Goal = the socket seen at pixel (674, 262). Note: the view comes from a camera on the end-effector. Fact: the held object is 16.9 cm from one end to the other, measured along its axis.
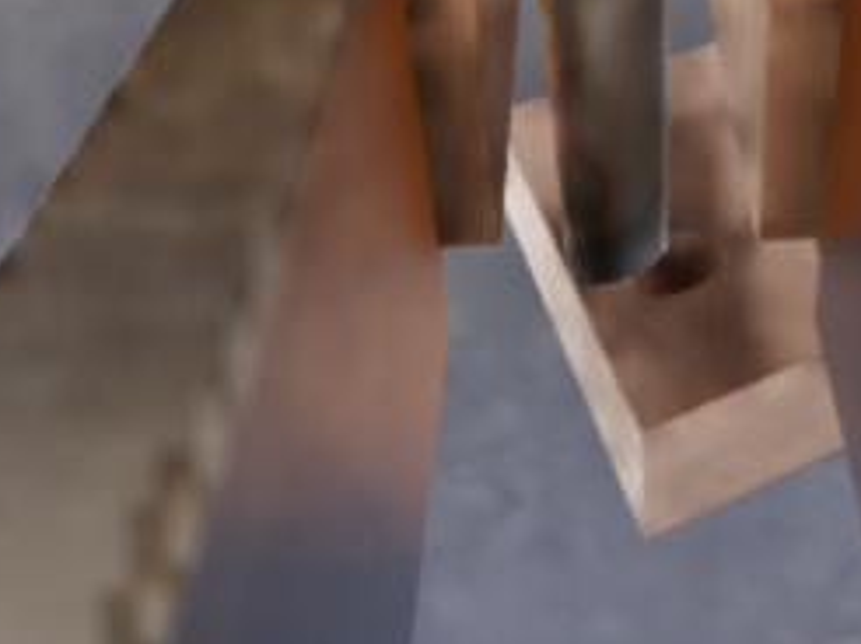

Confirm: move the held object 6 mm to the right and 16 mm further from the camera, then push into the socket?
Not yet. Swing the held object's back end 3 degrees nearer to the camera, pivoting on its leading end. Then make that move, and guide it straight in.
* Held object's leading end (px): (617, 266)
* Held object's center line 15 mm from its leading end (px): (613, 154)
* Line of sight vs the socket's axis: 39 degrees
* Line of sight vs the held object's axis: 42 degrees
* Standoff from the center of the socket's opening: 19 mm
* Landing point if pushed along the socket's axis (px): (622, 382)
